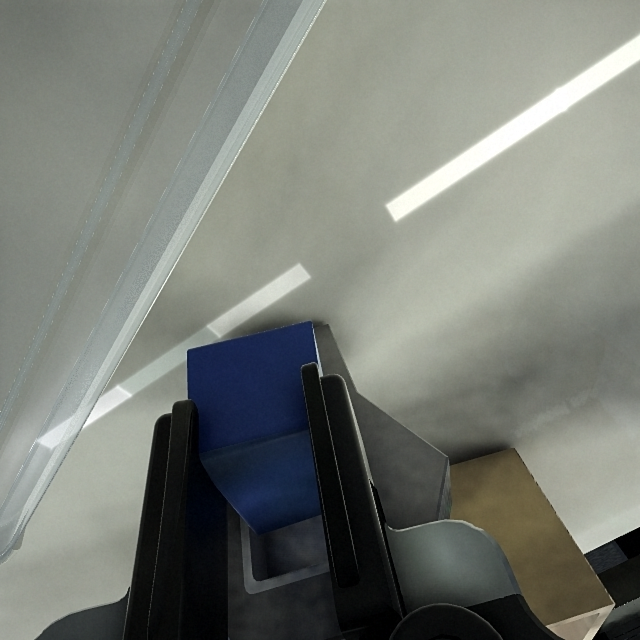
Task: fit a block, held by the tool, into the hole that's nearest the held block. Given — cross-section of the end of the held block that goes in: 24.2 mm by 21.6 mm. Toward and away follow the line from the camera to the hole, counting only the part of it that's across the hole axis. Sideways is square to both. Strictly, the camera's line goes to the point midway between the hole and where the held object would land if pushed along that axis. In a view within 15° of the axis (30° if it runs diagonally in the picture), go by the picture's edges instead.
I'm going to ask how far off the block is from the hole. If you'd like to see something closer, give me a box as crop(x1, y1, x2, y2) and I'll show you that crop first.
crop(90, 270, 460, 640)
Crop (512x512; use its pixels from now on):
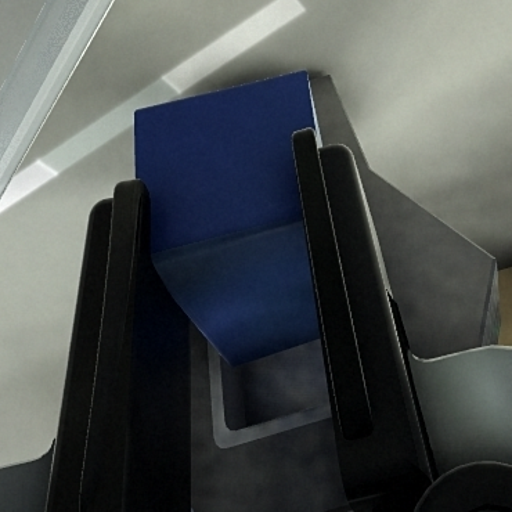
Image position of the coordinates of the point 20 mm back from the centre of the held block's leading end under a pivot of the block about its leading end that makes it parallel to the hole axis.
(250, 193)
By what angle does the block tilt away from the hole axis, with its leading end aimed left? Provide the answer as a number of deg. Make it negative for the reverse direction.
-0.9
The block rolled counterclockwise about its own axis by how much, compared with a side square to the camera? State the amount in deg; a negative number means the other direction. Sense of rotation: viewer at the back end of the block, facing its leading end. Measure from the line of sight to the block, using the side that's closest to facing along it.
-11.9
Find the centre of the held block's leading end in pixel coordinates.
(285, 275)
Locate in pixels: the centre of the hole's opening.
(298, 314)
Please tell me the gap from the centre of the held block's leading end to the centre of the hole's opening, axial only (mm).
3
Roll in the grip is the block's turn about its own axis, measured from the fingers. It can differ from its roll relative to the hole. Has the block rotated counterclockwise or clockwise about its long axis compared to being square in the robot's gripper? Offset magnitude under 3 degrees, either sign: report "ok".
counterclockwise
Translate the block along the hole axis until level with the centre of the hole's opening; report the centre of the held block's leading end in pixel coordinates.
(290, 285)
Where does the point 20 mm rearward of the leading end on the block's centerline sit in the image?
(247, 194)
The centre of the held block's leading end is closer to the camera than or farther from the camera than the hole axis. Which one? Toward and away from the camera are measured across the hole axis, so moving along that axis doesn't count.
farther
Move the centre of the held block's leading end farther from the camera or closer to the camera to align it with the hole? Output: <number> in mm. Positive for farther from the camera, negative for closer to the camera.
-5
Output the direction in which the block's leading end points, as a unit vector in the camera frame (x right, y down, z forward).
[0.22, 0.73, 0.65]
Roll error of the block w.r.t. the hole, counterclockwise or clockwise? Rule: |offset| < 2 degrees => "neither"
neither
